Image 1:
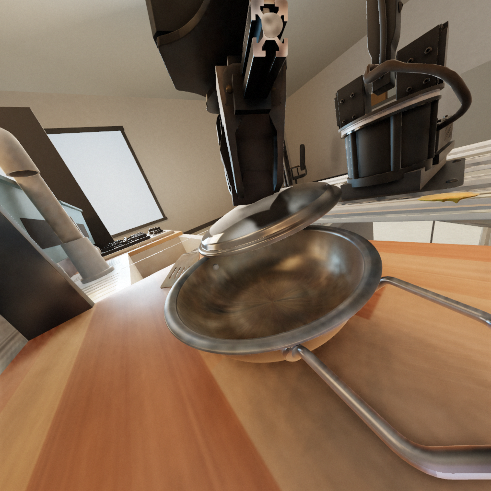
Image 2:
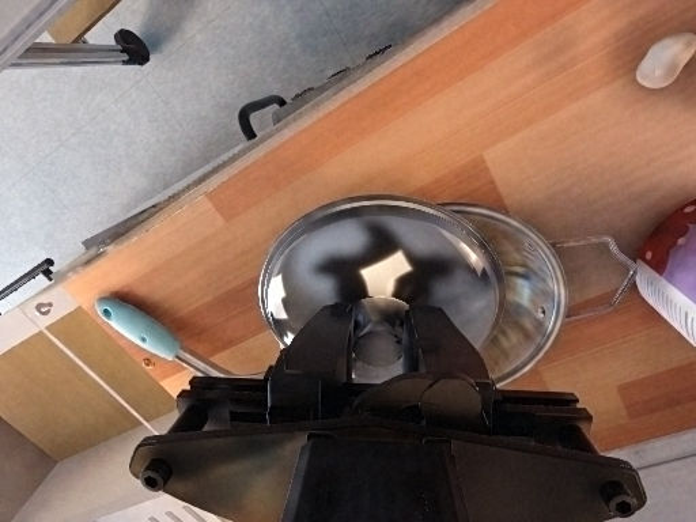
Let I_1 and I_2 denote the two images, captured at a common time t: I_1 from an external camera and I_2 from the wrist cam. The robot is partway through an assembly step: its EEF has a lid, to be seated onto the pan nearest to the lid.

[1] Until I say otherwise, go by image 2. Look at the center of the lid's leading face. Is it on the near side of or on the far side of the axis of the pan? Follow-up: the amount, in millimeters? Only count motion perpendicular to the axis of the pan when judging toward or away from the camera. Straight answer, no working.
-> Near side, 17 mm

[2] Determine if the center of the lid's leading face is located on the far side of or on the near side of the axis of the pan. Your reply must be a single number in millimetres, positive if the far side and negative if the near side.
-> -17

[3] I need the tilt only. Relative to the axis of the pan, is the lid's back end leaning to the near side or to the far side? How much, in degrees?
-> Far side, 7°
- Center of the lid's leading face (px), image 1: (262, 218)
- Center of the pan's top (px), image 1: (258, 258)
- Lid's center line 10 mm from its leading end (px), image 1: (256, 204)
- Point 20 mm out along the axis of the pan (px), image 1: (247, 222)
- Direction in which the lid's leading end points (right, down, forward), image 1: [0.41, 0.84, 0.34]
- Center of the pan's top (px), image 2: (444, 314)
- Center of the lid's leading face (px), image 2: (379, 303)
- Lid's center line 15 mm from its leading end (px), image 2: (378, 332)
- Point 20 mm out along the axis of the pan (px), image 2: (451, 345)
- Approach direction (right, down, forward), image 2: [0.09, -0.45, 0.89]
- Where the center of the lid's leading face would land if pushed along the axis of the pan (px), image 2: (379, 285)
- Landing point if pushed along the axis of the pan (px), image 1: (267, 237)

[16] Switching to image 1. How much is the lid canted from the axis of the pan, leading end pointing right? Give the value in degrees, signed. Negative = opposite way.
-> 7
